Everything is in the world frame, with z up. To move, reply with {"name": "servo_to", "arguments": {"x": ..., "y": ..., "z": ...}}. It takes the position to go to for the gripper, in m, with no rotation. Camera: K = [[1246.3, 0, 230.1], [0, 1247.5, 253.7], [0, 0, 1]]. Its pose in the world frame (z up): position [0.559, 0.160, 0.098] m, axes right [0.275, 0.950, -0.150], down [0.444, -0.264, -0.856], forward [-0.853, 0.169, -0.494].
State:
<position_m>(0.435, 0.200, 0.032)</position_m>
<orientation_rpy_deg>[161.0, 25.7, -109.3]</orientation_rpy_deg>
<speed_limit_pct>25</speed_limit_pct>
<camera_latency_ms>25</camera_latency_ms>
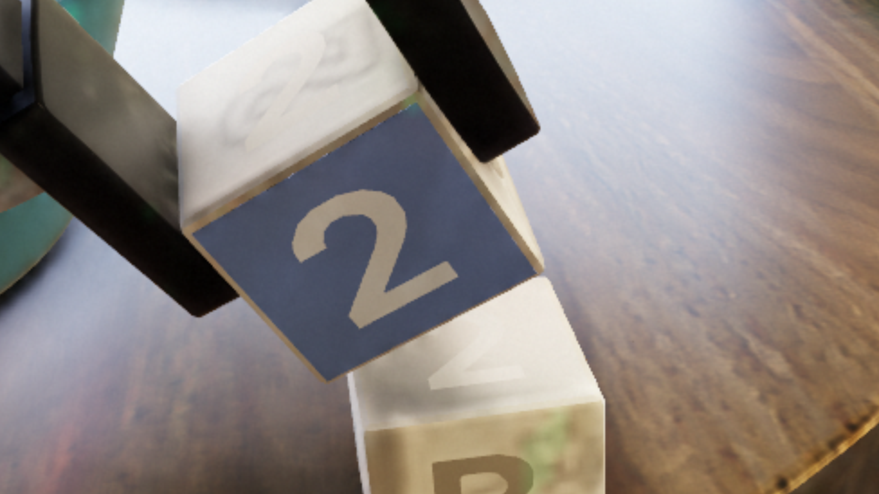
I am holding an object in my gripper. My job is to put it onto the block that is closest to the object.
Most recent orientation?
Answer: [161.0, 25.7, -109.3]
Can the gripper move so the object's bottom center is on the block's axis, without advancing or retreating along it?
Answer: {"name": "servo_to", "arguments": {"x": 0.435, "y": 0.206, "z": 0.032}}
